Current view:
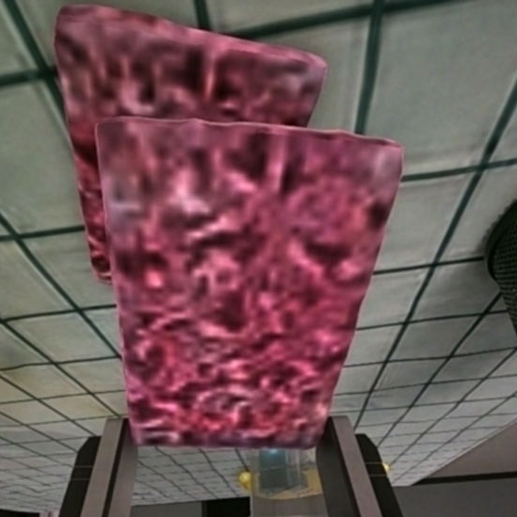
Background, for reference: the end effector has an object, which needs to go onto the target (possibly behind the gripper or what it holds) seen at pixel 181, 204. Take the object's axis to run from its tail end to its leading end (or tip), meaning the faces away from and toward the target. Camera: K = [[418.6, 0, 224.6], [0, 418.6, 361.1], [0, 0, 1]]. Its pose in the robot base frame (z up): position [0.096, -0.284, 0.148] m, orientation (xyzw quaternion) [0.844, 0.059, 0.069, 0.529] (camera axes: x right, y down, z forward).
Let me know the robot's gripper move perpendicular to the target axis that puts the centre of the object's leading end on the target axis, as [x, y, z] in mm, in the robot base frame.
[-13.7, -3.9, 0.0]

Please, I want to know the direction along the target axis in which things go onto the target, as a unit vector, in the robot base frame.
[0.00, 0.00, -1.00]

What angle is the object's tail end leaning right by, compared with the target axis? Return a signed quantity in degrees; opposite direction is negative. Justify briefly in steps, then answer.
Leading end at (237, 322)
10 mm back along its center line: (239, 346)
If it were straight, that would be at (239, 357)
The difference has a component of 1.3 px left
At about 4.1 px/mm, that's 1.3 / 4.1 = 0.3 mm
Its tail end leans asin(0.3 / 10) = 2° that way, so its leading end points right
Answer: -2

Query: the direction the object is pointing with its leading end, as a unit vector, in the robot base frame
[0.10, -0.41, -0.91]

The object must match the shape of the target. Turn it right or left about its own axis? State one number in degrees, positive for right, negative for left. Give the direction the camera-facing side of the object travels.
5

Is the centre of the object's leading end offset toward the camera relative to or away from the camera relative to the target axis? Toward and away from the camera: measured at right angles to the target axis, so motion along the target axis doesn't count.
Toward

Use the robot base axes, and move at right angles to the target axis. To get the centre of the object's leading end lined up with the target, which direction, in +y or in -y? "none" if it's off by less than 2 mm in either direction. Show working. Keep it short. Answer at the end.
Move right ≈ -14.1 mm, along [0.99, 0.16, 0.00]
Move away from the camera ≈ 1.6 mm, along [0.16, -0.99, 0.00]
y: -14.1 × 0.16 + 1.6 × -0.99 = -3.8 mm
Answer: -y

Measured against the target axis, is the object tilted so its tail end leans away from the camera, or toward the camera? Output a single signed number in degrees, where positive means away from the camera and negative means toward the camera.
-25

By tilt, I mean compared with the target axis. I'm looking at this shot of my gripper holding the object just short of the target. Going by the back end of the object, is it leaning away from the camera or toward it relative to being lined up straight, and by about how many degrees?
Toward the camera, 25°

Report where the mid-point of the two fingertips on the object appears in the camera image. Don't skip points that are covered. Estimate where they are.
(227, 440)

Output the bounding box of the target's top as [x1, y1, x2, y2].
[45, 12, 334, 295]

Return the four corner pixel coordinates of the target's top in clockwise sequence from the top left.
(45, 12), (334, 60), (246, 295), (93, 286)

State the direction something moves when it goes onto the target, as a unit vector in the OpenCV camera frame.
[-0.05, -0.90, 0.43]

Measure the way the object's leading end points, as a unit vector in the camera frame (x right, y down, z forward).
[-0.02, -0.64, 0.77]

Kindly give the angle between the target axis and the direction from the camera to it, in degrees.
44°

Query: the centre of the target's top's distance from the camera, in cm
13.7 cm

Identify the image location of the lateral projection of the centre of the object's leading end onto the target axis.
(182, 328)

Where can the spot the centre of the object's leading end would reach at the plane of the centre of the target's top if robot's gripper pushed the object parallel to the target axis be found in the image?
(227, 198)
